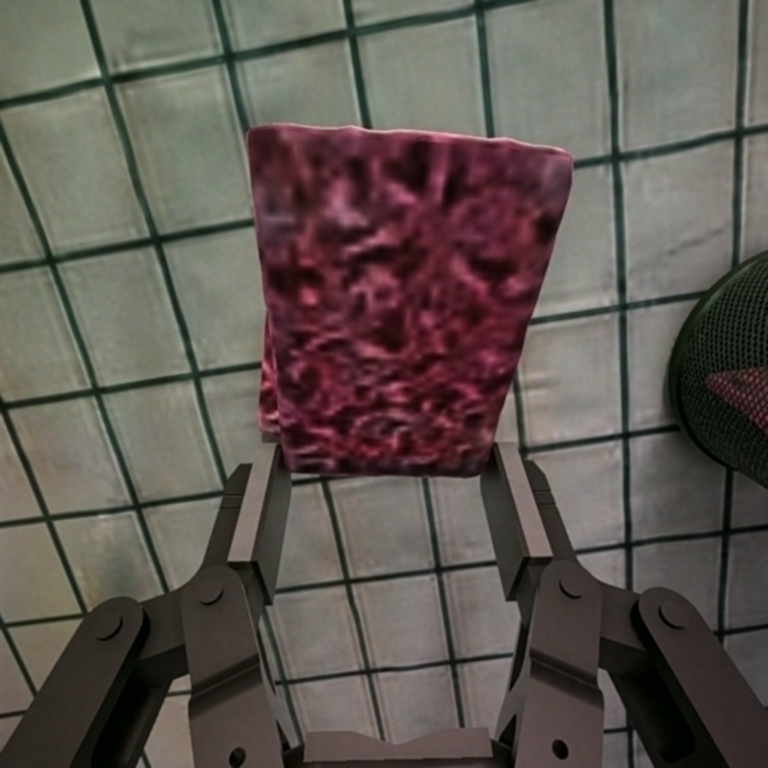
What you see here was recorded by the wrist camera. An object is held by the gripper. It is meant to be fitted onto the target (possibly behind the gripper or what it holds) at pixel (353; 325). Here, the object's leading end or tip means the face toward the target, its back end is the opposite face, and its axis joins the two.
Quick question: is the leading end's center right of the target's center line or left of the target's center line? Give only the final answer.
right

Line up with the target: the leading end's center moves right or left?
left

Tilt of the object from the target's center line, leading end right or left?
left

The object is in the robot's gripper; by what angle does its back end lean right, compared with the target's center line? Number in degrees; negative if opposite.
+2.1

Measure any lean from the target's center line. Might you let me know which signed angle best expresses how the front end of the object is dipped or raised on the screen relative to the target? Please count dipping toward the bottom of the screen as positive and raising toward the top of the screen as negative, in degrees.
-24.5°

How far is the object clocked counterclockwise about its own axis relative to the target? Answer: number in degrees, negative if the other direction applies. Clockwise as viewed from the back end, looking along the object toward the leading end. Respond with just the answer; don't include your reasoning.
+5.4

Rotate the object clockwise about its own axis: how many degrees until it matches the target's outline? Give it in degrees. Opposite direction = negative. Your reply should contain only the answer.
+5.4

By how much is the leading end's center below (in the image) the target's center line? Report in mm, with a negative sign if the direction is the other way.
-2

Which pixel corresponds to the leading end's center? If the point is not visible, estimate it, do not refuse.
[397, 342]

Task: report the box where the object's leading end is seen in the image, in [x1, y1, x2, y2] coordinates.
[247, 117, 581, 468]

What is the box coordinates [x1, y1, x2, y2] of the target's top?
[254, 165, 469, 460]

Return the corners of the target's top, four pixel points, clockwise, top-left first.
[277, 165], [469, 197], [418, 460], [254, 435]

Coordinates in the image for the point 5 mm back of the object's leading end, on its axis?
[397, 355]

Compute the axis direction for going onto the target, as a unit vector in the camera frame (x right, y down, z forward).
[0.02, -0.26, 0.97]

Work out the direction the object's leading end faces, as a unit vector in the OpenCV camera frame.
[-0.02, -0.64, 0.77]

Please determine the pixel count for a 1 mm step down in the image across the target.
2.9

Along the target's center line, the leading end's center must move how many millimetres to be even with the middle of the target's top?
Unclear when looking along the axis: probably 29 to 46 mm. A side view would settle it.

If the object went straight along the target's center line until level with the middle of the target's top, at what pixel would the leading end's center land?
[395, 320]
